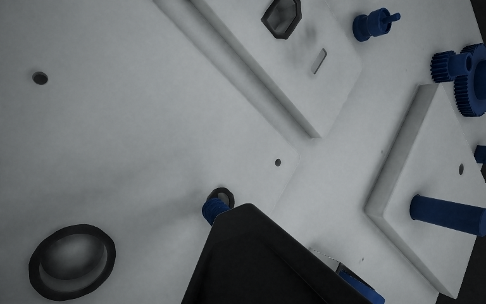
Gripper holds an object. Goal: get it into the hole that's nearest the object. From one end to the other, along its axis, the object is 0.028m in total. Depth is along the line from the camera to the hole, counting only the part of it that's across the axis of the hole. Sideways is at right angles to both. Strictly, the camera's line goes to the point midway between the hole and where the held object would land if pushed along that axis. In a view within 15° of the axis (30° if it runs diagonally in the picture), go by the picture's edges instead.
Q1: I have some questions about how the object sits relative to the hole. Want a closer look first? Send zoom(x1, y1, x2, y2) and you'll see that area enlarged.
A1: zoom(140, 140, 260, 260)
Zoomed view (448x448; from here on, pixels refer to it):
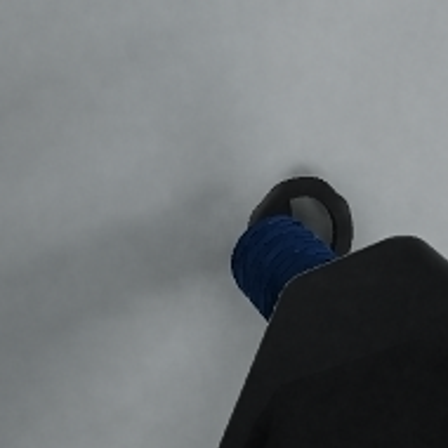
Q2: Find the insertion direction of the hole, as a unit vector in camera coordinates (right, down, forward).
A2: [-0.55, -0.07, 0.83]
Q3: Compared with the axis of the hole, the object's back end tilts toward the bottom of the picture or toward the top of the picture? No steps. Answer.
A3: Down
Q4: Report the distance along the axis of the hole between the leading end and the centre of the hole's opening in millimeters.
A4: 7.8 mm
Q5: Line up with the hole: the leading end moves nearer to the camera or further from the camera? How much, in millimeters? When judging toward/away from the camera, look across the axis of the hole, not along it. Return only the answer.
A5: Further, 7.2 mm
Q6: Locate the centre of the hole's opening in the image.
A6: [300, 239]
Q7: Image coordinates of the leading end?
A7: [270, 255]
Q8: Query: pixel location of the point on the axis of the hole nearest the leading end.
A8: [339, 257]
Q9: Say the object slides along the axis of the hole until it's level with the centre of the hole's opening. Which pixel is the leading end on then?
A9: [234, 236]
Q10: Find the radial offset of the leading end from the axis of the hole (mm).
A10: 7.6 mm
